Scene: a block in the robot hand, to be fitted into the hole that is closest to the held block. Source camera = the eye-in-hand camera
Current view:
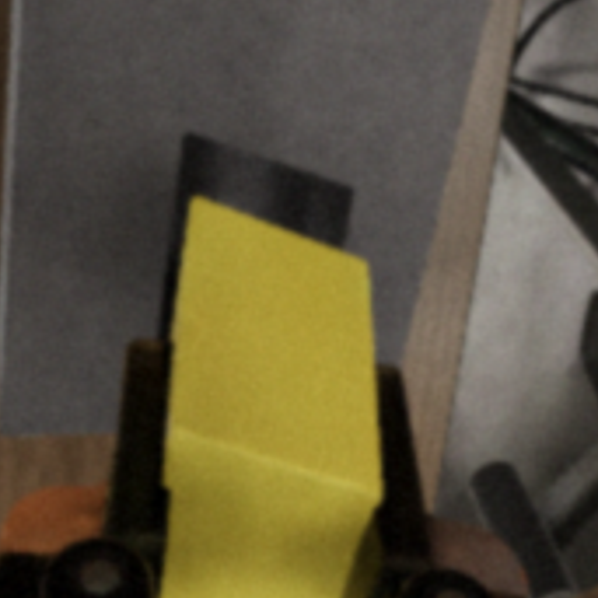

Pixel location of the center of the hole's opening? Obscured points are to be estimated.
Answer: (254, 267)
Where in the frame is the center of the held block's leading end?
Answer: (262, 319)
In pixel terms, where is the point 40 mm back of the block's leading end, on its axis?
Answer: (257, 554)
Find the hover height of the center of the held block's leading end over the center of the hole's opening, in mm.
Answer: 20.2 mm
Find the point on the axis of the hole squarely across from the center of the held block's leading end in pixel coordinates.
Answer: (277, 344)
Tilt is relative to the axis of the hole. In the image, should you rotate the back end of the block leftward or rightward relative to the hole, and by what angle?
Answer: Rightward, 13.2°
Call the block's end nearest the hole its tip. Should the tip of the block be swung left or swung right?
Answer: It should be swung left.
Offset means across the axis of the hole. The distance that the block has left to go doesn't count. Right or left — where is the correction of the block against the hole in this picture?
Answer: Right
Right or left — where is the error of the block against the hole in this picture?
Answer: Left
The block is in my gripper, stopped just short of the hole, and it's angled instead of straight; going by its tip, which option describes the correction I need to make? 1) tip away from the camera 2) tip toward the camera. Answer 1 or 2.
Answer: 1
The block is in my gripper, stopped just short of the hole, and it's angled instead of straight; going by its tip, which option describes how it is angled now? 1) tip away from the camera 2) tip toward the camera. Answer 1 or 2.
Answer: 2
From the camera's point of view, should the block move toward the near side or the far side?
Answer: Toward the far side.
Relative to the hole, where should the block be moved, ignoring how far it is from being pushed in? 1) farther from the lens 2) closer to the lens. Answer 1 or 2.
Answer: 1
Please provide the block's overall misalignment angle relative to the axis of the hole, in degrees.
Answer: 14.9°
